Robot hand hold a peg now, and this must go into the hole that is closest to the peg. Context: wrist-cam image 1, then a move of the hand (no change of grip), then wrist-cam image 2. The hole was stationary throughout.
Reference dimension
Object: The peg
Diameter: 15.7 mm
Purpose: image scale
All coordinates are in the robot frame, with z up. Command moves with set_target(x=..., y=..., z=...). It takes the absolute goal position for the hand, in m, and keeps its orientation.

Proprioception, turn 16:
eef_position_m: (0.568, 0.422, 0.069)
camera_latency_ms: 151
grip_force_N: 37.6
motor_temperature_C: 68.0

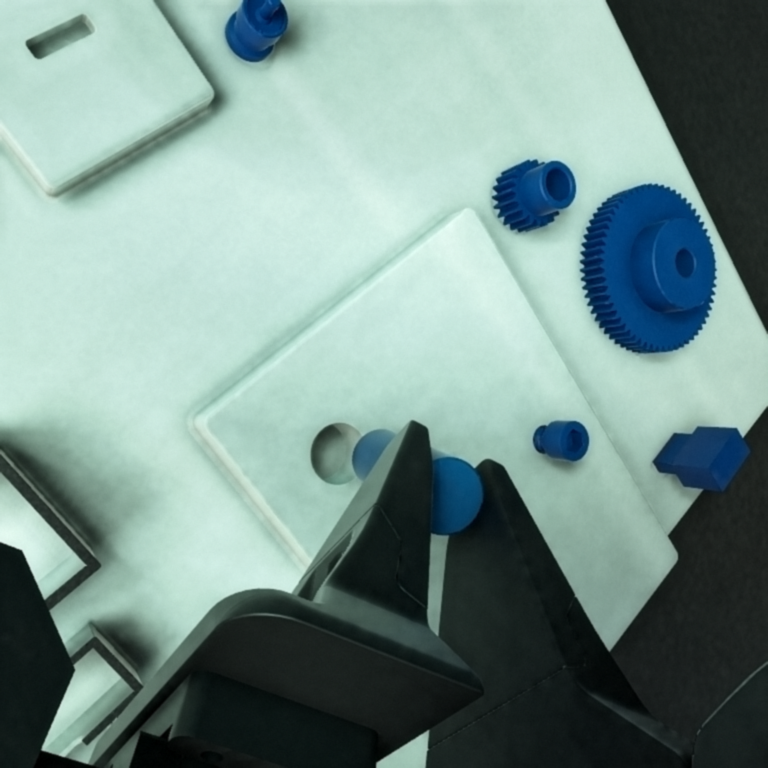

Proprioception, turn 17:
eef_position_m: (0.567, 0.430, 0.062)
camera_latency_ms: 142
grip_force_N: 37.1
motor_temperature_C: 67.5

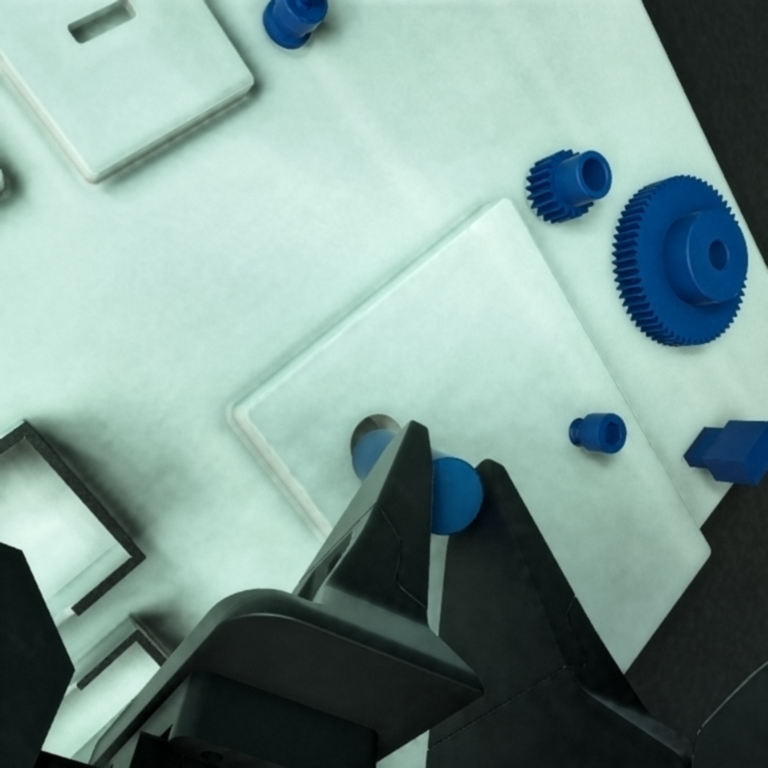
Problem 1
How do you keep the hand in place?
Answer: set_target(x=0.567, y=0.430, z=0.062)
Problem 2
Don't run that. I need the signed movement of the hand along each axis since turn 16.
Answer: (-0.001, 0.008, -0.007)
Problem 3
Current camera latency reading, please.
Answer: 142 ms
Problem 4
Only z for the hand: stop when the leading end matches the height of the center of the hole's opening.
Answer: set_target(x=0.567, y=0.430, z=0.058)
